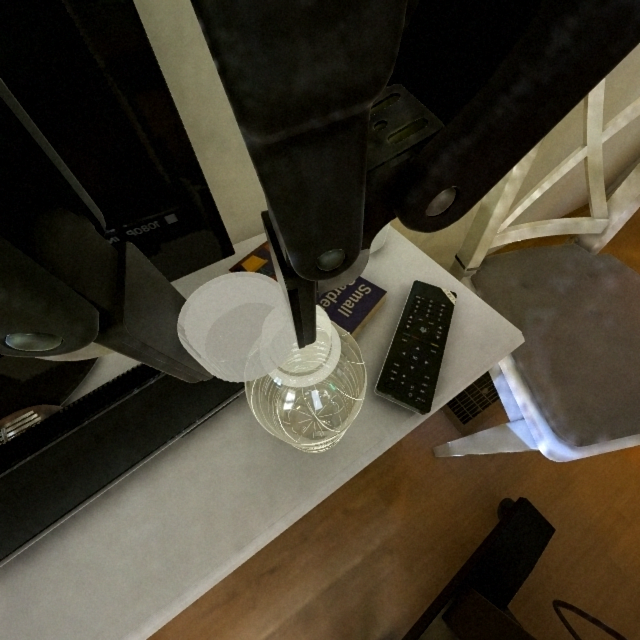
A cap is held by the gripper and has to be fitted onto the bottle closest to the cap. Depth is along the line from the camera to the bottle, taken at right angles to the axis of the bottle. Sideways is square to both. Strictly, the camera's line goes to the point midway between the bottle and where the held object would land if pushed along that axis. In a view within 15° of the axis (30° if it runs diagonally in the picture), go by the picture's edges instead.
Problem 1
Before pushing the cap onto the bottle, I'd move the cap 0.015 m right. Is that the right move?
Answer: No. Swing the cap's rear end 2° to the near side, pivoting on its leading end. Then make that move, and push it straight on.
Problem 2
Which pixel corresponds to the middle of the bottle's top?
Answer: [296, 328]
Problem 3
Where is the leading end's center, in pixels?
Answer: [248, 335]
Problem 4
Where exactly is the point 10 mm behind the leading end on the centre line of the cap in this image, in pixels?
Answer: [237, 317]
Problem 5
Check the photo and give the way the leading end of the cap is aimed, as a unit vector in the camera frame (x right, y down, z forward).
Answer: [0.03, 0.55, 0.83]
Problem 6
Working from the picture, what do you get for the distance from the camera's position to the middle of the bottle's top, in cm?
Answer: 8.1 cm
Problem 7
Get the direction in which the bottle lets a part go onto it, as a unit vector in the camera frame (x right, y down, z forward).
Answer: [0.02, 0.52, 0.85]
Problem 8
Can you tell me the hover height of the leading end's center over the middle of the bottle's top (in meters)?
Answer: 0.007 m
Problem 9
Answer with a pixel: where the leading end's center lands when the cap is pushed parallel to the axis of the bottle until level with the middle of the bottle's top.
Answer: [253, 345]
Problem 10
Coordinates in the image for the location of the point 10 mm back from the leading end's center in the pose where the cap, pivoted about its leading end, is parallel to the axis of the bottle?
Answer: [237, 318]
